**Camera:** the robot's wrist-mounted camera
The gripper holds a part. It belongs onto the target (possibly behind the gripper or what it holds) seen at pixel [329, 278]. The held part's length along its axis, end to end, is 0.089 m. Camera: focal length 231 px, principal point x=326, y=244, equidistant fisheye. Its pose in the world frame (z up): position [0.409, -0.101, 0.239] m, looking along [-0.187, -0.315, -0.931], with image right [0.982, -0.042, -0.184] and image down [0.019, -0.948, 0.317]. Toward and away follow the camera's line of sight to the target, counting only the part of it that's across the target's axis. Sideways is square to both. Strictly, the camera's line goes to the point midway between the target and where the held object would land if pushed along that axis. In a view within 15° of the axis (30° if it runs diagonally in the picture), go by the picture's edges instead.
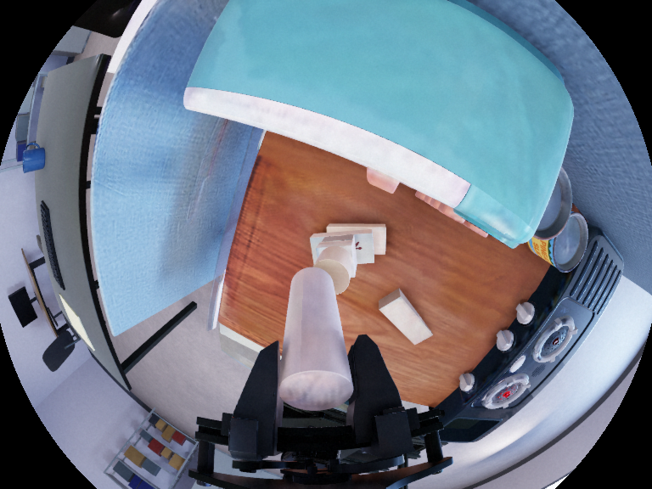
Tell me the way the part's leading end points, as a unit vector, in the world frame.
[-0.25, 0.02, -0.97]

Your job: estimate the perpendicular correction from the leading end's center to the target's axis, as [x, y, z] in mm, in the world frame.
[10.9, 2.2, 0.0]

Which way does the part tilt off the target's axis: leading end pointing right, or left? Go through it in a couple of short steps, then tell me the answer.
Leading end at x=312, y=285
50 mm back along its center line: x=313, y=332
If it were straight, that would be at x=289, y=330
The difference has a component of 22.5 px right
At about 1.92 px/mm, that's 22.5 / 1.92 = 11.7 mm
Its tail end leans asin(11.7 / 50) = 14° that way, so its leading end points left
=> Left

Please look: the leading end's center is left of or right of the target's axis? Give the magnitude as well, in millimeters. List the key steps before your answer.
Leading end at x=312, y=285, target at x=329, y=278
Gap along the axis ≈ 9.0 mm
Pushed straight on, it lands at x=315, y=280
Its miss has a component of 12.4 px left
Scale that way ≈ 1.36 px/mm
Offset = 12.4 / 1.36 = 9.1 mm
=> 9.1 mm left

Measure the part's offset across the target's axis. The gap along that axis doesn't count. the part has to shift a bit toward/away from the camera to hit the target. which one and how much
toward, 6.4 mm

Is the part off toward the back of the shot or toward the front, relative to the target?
Toward the back

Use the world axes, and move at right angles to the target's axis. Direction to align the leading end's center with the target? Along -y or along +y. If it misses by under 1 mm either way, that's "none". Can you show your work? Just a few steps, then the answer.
Move right ≈ 9.1 mm, along [0.92, -0.40, 0.00]
Move farther from the camera ≈ -6.4 mm, along [-0.40, -0.92, 0.00]
y: 9.1 × -0.4 + -6.4 × -0.92 = 2.2 mm
=> +y

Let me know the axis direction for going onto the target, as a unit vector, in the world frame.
[0.00, 0.00, -1.00]
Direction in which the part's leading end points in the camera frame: [-0.07, -0.33, 0.94]
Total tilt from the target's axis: 14°
